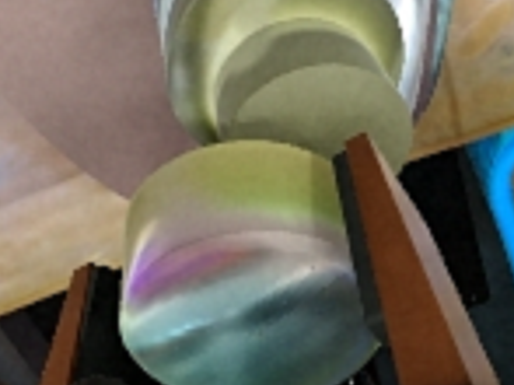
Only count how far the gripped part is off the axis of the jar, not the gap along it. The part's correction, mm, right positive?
18 mm
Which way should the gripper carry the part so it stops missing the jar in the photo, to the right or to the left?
It should carry it to the right.
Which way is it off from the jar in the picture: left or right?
Left
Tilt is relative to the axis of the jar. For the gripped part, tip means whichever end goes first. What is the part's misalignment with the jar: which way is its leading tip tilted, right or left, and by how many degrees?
Right, 6 degrees
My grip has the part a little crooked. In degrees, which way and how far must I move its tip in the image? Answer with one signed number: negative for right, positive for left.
6°
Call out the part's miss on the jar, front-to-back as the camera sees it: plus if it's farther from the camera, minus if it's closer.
+9 mm
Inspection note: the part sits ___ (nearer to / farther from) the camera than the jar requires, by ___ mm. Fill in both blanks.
Farther from, 9 mm
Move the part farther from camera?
No
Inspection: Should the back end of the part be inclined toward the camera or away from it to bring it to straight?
The back end should be inclined 6° toward the camera.
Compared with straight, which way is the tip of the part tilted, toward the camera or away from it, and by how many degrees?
Toward the camera, 6°
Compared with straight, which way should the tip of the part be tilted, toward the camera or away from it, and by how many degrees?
Away from the camera, 6°
